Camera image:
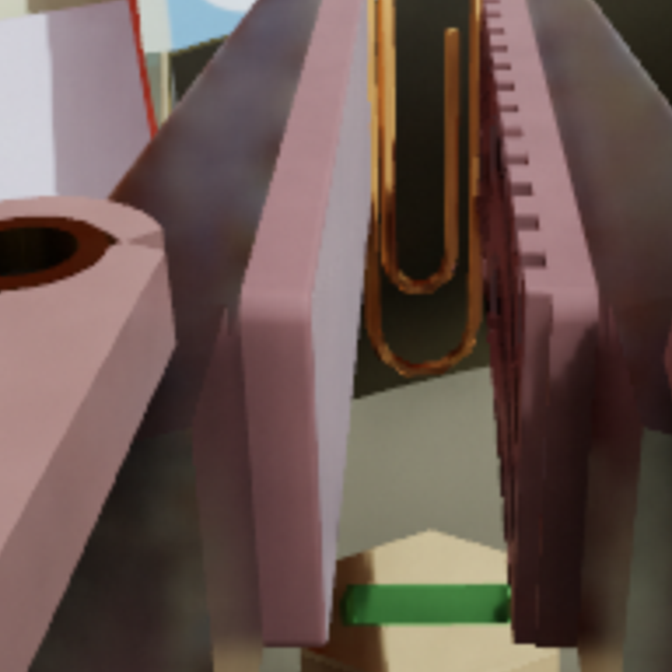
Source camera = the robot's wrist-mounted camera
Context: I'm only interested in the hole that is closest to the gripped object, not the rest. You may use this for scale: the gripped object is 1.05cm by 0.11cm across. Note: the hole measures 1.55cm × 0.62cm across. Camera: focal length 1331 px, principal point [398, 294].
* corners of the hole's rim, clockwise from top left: [348, 586], [511, 584], [514, 622], [344, 624]

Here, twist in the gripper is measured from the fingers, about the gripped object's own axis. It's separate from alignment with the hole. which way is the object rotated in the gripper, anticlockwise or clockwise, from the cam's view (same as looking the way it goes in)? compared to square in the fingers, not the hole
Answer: anticlockwise

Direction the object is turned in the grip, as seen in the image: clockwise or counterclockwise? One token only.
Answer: counterclockwise

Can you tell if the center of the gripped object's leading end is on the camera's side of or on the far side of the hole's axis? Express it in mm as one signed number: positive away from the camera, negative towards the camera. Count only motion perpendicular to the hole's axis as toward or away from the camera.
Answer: 3
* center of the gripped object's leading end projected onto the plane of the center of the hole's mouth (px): [430, 584]
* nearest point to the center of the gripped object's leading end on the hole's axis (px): [423, 390]

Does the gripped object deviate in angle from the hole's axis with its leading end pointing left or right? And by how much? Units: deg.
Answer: 1° left

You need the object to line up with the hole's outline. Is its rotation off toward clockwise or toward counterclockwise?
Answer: It's off toward counterclockwise.

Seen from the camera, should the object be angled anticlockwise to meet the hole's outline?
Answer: No
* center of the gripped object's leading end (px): [424, 375]
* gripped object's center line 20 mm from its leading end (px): [423, 157]
